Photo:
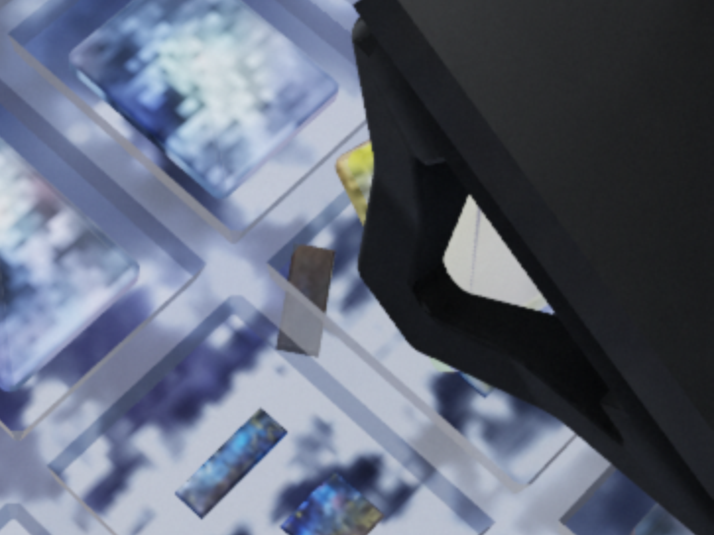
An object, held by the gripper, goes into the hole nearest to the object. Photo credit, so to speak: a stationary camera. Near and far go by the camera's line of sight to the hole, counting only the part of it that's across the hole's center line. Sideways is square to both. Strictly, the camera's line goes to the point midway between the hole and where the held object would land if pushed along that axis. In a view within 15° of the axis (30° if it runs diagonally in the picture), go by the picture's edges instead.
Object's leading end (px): (455, 226)
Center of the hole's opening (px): (479, 287)
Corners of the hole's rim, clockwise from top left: (265, 262), (437, 103), (694, 313), (525, 491)
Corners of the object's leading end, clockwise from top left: (327, 161), (474, 78), (577, 287), (435, 377)
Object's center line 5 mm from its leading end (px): (475, 221)
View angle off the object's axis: 33 deg
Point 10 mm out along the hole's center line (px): (493, 256)
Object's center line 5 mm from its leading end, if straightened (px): (462, 209)
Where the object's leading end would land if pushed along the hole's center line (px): (443, 253)
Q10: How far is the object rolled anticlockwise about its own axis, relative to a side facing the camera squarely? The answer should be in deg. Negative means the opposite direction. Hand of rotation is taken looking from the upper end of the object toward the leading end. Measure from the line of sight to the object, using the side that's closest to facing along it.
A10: 17
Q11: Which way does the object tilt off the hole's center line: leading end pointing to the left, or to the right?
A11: Left
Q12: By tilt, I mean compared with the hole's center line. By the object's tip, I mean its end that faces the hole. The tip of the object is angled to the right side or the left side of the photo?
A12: It is angled to the left side.
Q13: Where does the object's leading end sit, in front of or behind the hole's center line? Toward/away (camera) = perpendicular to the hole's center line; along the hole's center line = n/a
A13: Behind
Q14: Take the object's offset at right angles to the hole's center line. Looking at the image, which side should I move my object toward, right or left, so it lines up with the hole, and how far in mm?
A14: Right, 6.3 mm
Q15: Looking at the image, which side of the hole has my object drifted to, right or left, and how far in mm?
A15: Left, 6.3 mm
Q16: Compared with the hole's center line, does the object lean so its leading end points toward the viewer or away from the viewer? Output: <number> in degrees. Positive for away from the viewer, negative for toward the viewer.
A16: 9
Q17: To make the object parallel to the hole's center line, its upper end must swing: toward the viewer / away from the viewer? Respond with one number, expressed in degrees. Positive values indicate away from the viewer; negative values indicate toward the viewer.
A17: 9
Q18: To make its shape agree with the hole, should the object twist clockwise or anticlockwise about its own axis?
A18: Anticlockwise
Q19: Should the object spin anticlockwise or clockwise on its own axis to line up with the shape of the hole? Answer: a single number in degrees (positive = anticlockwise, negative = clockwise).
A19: 12
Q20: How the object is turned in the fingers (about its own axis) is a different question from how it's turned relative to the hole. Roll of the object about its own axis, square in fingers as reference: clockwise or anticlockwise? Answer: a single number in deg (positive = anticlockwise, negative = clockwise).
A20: -7
